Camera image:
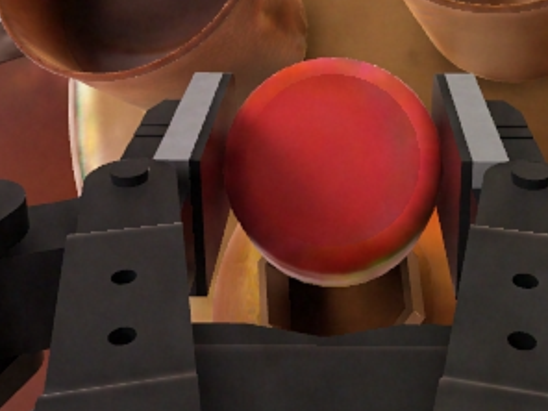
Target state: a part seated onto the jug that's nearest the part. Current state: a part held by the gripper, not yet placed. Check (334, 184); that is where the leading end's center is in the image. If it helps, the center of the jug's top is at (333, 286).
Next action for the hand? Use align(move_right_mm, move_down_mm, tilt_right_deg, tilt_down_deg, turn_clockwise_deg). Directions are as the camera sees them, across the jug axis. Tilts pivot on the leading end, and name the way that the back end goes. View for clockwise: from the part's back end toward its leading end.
align(-1.9, 16.8, -13, -1, 0)
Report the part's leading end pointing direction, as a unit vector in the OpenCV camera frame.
[0.02, 0.39, 0.92]
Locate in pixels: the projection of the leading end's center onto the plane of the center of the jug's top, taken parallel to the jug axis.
(342, 192)
